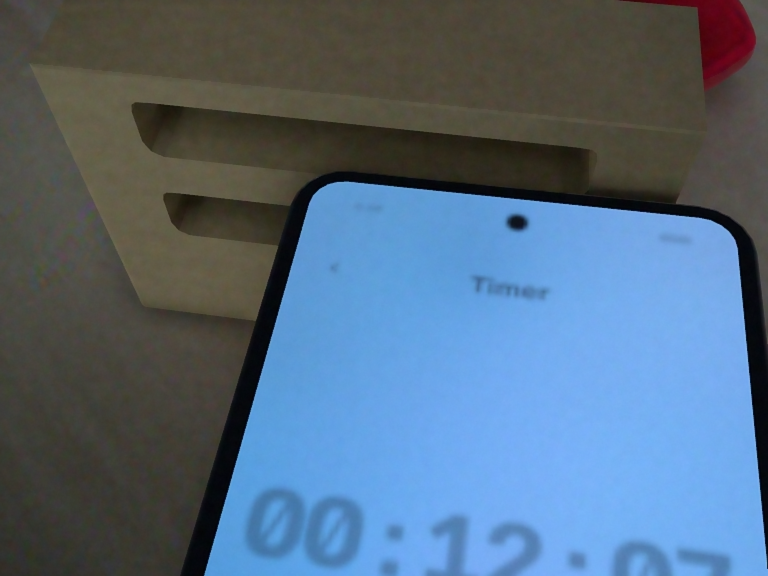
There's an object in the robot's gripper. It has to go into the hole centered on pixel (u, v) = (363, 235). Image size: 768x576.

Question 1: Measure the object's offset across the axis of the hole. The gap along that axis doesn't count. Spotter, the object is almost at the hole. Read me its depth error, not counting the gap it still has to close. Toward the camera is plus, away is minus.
+17.4 mm
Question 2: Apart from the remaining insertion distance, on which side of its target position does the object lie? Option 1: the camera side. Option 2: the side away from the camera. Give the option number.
1
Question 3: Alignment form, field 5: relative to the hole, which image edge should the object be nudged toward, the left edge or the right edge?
Left edge
